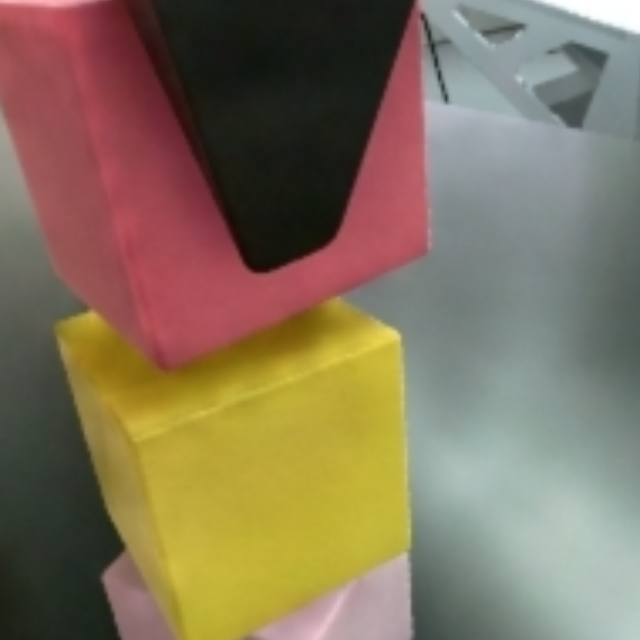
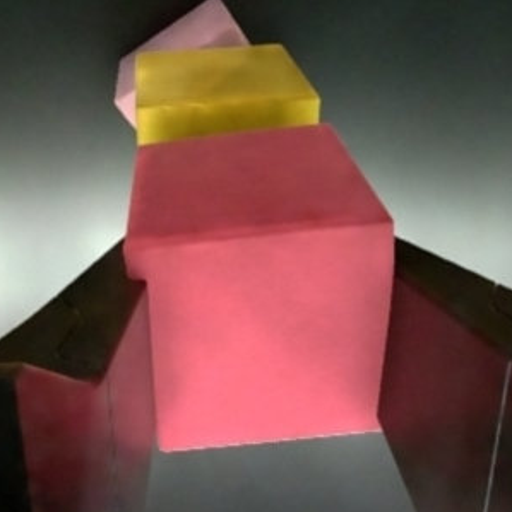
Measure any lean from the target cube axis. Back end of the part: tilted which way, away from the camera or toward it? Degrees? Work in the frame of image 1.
Toward the camera, 3°

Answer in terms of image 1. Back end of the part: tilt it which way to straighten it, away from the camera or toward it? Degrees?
Away from the camera, 3°

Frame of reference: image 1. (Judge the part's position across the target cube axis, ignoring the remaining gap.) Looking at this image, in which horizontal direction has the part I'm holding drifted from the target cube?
To the right.

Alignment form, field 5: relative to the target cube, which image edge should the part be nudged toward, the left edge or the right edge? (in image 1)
Left edge

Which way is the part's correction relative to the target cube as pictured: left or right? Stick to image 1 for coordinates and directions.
Left

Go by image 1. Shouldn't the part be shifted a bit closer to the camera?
Yes

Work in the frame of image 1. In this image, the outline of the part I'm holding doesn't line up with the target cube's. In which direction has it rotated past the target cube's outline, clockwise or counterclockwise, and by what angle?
Counterclockwise, 4°.
